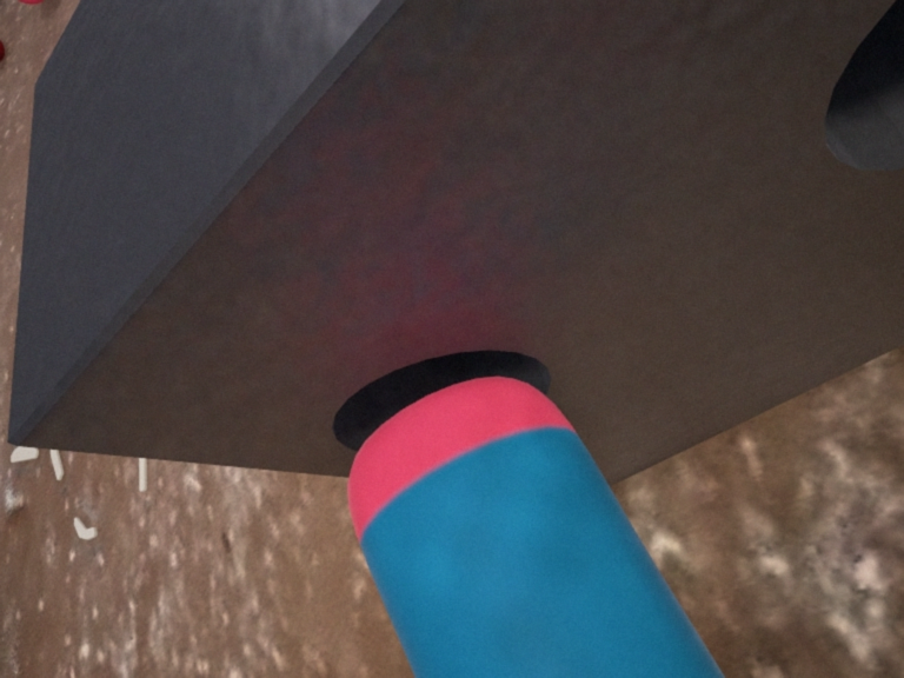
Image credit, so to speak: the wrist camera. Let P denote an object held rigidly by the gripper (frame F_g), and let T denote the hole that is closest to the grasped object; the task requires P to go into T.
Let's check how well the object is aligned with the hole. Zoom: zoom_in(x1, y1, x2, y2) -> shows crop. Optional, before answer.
zoom_in(190, 100, 690, 600)
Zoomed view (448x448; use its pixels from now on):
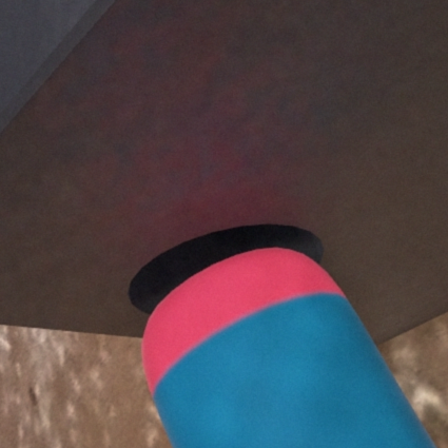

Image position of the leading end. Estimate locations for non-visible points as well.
(224, 296)

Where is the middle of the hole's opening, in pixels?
(227, 276)

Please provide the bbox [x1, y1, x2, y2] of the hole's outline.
[127, 223, 324, 318]

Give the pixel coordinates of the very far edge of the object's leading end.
(233, 327)

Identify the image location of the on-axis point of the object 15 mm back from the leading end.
(268, 382)

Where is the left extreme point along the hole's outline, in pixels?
(130, 302)

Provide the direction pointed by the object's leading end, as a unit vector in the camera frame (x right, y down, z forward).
[-0.42, -0.76, 0.49]

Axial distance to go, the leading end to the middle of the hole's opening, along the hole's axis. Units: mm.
4 mm

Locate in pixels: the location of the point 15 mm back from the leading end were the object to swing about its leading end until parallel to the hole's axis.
(248, 391)

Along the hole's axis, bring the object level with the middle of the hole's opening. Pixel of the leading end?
(217, 270)

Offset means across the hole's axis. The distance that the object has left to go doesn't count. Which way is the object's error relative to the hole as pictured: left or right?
Left

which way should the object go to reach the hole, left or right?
right

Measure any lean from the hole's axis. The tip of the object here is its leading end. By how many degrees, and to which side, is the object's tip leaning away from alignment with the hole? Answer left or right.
12 degrees, left

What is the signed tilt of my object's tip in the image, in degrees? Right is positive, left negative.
-12°

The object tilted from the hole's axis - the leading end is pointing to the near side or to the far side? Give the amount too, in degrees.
2° to the far side

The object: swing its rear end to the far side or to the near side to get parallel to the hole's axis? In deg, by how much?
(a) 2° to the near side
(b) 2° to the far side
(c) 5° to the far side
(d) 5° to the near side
b

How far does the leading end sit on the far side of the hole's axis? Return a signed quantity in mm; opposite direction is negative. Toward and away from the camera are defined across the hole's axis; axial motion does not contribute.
-3

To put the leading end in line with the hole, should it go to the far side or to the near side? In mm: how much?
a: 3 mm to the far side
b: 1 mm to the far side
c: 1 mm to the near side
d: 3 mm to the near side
a

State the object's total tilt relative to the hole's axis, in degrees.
12
